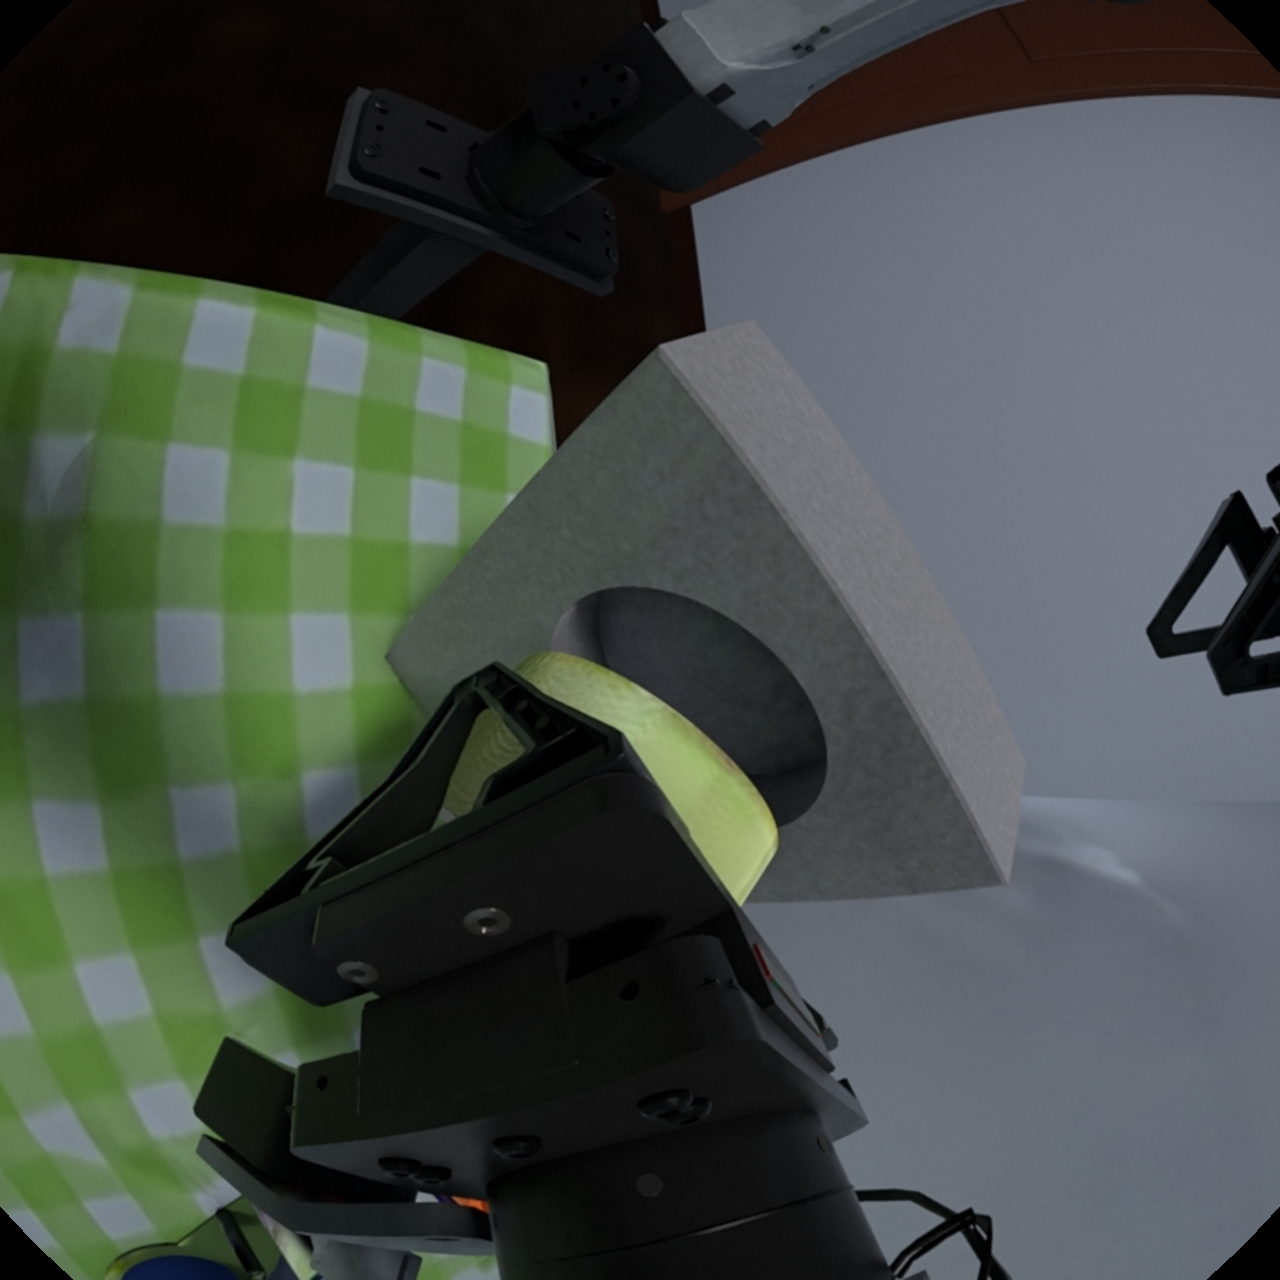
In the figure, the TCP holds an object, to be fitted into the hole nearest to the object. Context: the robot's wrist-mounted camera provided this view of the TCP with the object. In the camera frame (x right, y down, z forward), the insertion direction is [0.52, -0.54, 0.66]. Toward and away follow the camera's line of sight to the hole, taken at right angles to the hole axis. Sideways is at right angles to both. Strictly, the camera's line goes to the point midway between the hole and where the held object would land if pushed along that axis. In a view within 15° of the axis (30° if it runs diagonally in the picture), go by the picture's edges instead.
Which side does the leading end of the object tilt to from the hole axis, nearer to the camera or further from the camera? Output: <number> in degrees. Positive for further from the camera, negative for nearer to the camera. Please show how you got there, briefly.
Leading end at [639, 767]
10 mm back along its center line: [617, 796]
If it were straight, that would be at [619, 793]
The difference has a component of 4.1 px further from the camera
At about 1.84 px/mm, that's 4.1 / 1.84 = 2.2 mm
Its back end leans asin(2.2 / 10) = 13° that way, so its leading end points nearer to the camera
Answer: -13
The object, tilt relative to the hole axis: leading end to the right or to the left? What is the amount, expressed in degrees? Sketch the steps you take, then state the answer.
Leading end at [639, 767]
10 mm back along its center line: [617, 796]
If it were straight, that would be at [619, 793]
The difference has a component of 0.1 px to the left
At about 3.9 px/mm, that's 0.1 / 3.9 = 0.0 mm
Its back end leans asin(0.0 / 10) = 0° that way
Answer: 0 degrees
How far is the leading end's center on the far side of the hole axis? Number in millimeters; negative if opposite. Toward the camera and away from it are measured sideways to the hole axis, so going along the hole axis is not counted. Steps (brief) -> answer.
Leading end at [639, 767], hole at [675, 725]
Gap along the axis ≈ 14.7 mm
Pushed straight in, it lands at [667, 732]
Its miss has a component of 10.5 px further from the camera
Scale that way ≈ 2.17 px/mm
Offset = 10.5 / 2.17 = 4.8 mm
Answer: 4.8
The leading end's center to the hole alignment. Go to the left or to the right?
right
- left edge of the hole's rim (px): [554, 631]
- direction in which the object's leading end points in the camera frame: [0.58, -0.66, 0.48]
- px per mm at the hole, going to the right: 3.7
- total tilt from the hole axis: 13 degrees
